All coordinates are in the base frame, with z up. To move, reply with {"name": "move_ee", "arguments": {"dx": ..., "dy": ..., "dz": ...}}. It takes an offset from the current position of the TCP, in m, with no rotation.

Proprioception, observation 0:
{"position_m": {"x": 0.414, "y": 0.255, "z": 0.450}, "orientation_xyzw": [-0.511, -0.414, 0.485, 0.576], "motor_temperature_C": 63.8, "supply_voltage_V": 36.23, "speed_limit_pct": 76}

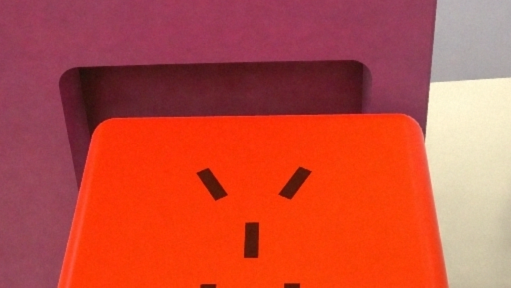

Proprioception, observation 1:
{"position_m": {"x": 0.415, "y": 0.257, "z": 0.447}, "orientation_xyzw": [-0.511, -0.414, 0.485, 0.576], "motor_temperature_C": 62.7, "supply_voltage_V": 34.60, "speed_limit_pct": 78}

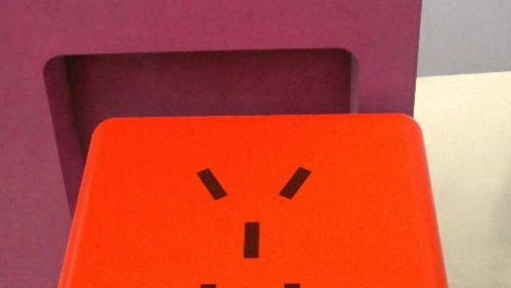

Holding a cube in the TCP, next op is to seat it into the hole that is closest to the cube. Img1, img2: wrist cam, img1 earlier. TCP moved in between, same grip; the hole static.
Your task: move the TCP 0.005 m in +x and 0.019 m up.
{"name": "move_ee", "arguments": {"dx": 0.005, "dy": 0.000, "dz": 0.019}}

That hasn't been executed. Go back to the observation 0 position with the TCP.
{"name": "move_ee", "arguments": {"dx": -0.001, "dy": -0.002, "dz": 0.003}}
